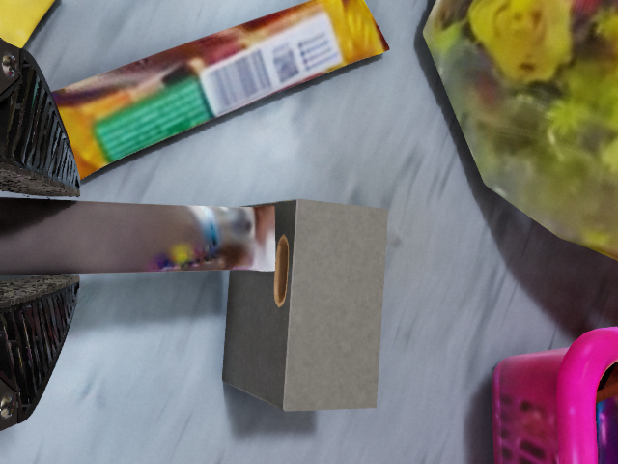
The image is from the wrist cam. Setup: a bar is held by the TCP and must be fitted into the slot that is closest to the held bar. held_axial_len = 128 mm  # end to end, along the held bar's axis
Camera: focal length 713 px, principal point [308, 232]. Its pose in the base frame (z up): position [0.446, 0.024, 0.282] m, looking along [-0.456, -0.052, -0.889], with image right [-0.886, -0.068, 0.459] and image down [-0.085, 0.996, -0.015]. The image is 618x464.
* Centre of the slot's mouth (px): [281, 270]
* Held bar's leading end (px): [274, 238]
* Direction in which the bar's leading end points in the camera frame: [0.77, 0.01, 0.64]
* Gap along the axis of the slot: 7 mm
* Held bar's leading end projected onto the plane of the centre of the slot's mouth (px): [292, 240]
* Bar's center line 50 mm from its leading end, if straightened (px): [128, 225]

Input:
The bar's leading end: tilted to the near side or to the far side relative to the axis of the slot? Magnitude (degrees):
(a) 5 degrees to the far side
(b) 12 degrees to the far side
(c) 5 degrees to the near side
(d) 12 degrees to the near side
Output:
b

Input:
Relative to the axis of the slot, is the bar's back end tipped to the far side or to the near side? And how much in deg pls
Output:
Near side, 12 degrees

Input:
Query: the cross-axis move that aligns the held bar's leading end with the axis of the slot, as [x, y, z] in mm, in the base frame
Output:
[0.0, 10.9, -7.5]

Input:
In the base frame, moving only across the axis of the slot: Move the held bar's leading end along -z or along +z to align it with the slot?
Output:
-z

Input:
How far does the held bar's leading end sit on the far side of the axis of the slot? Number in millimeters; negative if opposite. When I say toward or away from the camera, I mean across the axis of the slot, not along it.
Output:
-7

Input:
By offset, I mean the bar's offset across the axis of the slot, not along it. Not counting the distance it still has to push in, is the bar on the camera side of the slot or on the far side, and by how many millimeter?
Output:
On the camera side, 7 mm.

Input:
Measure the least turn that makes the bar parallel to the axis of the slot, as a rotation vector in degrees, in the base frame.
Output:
[0, 12, -4]

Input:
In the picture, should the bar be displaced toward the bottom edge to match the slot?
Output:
Yes

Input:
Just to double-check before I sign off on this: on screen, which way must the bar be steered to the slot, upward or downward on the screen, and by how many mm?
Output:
Downward, 11 mm

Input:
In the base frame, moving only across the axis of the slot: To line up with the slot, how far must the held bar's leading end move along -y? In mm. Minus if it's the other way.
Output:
-11

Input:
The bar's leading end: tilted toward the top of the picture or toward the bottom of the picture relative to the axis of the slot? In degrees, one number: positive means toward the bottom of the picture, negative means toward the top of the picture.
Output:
-4

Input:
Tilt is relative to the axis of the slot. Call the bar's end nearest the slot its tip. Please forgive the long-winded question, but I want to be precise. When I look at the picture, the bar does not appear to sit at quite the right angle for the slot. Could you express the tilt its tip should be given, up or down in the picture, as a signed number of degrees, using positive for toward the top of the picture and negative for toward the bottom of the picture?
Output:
-4°

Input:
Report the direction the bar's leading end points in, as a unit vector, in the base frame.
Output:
[-0.97, -0.07, -0.21]
